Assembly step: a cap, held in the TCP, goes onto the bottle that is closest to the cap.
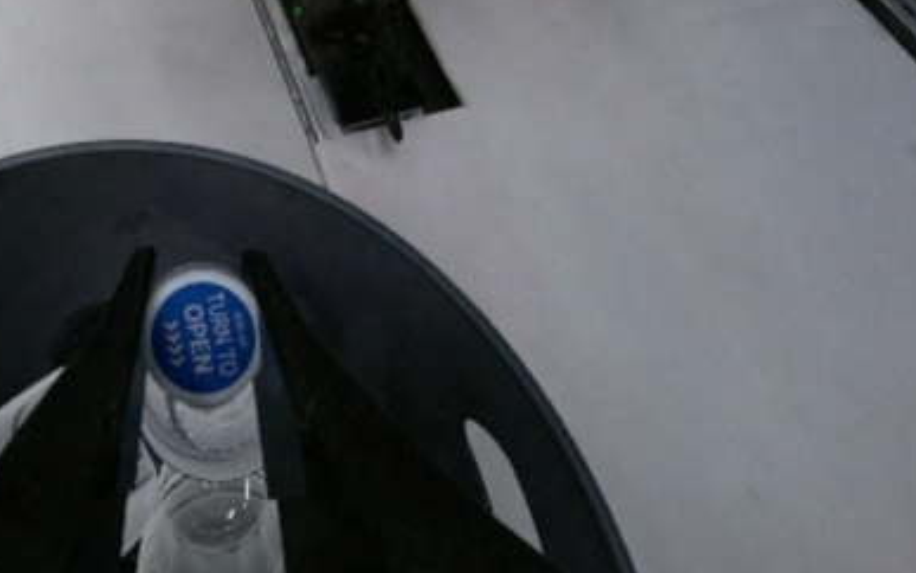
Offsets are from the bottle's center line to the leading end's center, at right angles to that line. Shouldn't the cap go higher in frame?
No
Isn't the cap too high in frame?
Yes
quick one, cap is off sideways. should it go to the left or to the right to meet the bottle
to the right
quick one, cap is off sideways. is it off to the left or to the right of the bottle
to the left
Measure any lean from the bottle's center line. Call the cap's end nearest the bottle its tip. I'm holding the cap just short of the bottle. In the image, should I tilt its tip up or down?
Down
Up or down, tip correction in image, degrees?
Down 10°
